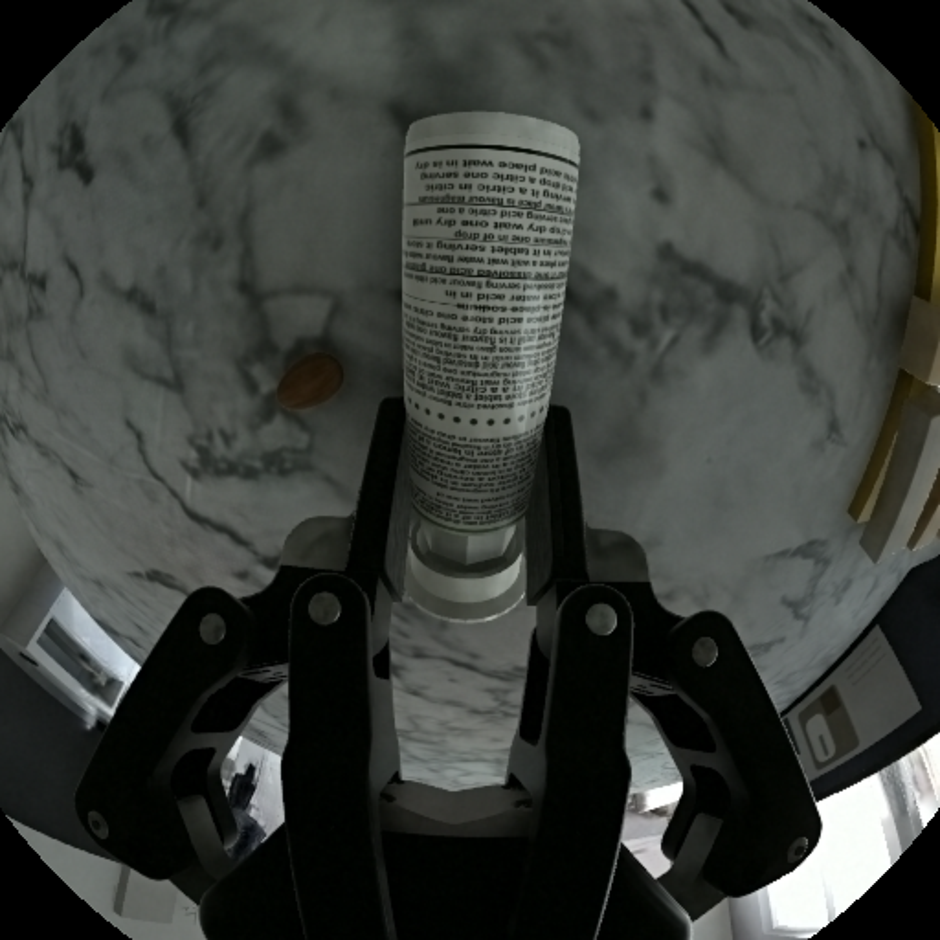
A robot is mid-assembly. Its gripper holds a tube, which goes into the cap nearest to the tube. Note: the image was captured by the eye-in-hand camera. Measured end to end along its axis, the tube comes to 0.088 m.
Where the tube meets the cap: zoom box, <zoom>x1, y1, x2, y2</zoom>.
<zoom>250, 120, 730, 600</zoom>
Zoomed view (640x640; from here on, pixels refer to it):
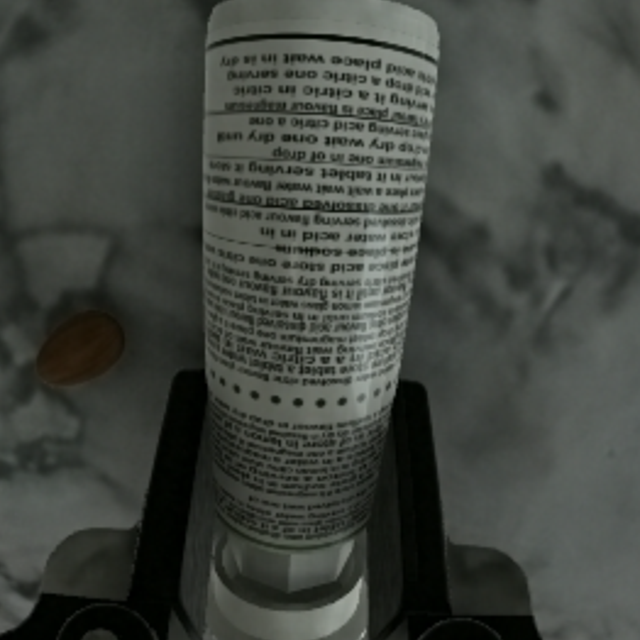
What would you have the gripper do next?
Swing the tube's tail end 4 deg away from the camera, pivoting on its leading end. Move the tube 1.6 mm toward the camera. Then push it straight in.
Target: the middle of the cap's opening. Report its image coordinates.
[288, 556]
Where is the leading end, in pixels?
[290, 545]
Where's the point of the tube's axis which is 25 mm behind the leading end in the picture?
[297, 435]
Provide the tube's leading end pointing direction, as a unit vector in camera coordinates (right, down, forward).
[-0.05, 0.81, 0.59]
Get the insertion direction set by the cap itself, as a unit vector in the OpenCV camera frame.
[-0.05, 0.85, 0.53]
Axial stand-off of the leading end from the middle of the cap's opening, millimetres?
1.3 mm
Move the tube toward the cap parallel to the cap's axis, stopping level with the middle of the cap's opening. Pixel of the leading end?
[290, 551]
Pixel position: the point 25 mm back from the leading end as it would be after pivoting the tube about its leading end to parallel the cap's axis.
[296, 429]
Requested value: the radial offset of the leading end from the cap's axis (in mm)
1.6
